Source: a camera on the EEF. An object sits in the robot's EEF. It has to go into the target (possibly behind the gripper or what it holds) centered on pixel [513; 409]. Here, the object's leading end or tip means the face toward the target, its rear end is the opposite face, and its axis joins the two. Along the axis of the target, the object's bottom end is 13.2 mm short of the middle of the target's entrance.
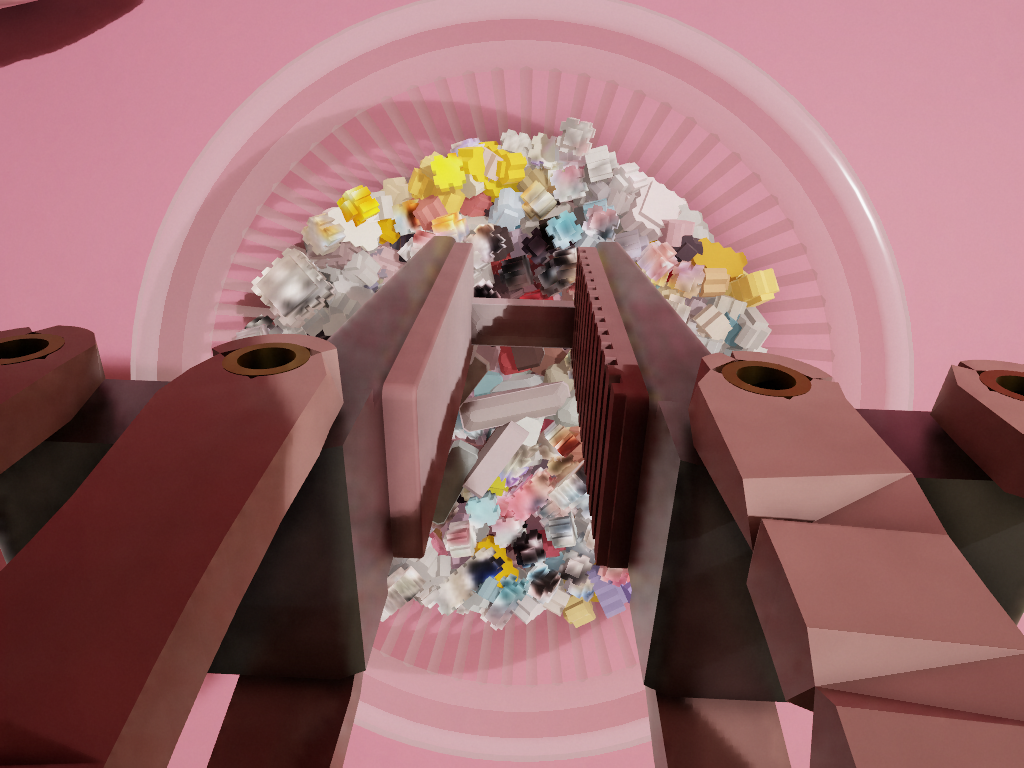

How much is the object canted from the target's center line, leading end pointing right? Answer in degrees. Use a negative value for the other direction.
0
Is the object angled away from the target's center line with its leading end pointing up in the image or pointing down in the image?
Up
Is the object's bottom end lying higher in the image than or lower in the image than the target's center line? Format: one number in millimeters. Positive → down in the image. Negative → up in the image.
-19
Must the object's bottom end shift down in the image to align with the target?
Yes
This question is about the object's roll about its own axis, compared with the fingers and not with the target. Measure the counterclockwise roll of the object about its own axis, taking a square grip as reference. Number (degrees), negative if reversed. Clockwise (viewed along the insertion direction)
0
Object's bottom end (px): (522, 319)
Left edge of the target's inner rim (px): (150, 407)
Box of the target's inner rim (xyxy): [150, 12, 889, 743]
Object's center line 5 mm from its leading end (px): (522, 325)
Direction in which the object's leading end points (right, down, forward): [0.03, -0.31, 0.95]
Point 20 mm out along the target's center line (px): (510, 431)
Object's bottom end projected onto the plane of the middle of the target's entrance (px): (523, 316)
